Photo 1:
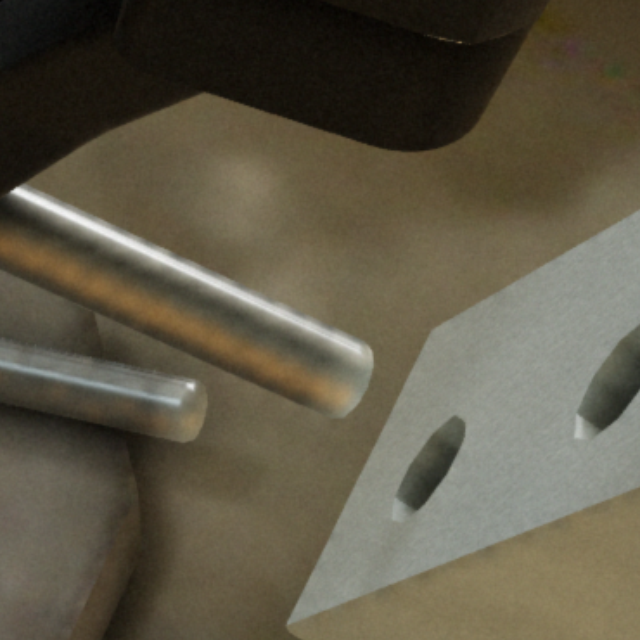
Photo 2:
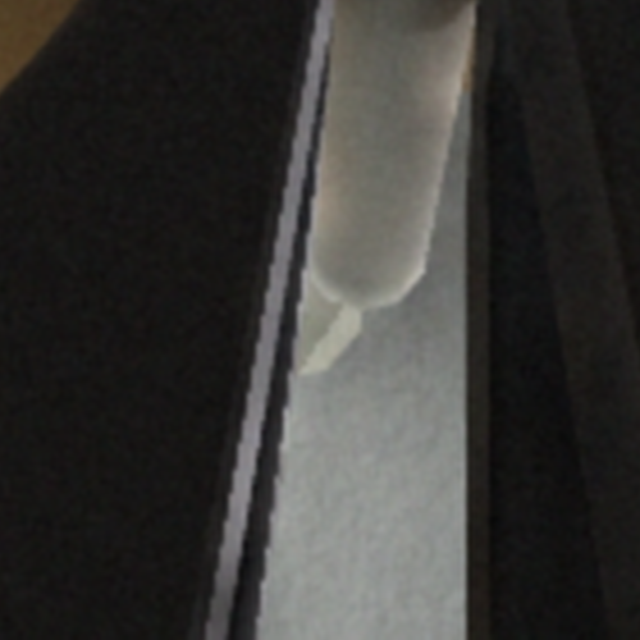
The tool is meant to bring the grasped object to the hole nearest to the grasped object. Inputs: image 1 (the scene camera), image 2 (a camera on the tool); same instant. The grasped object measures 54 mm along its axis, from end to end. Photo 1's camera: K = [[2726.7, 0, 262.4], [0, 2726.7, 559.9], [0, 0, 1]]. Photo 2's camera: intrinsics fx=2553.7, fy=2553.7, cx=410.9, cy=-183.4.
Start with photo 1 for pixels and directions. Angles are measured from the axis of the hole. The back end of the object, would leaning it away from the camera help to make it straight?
Yes

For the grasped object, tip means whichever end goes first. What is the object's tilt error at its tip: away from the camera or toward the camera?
The tip is off by 6° away from the camera.

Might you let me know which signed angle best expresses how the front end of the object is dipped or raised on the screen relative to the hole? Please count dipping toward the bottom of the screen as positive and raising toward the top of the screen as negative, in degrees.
-8°

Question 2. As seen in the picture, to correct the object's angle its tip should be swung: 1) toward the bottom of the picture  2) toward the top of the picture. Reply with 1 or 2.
1

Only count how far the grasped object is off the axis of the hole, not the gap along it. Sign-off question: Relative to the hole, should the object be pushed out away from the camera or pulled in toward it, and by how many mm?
In toward the camera, 2.1 mm

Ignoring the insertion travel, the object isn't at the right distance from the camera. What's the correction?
Bring it closer to the camera.

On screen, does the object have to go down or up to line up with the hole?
Down
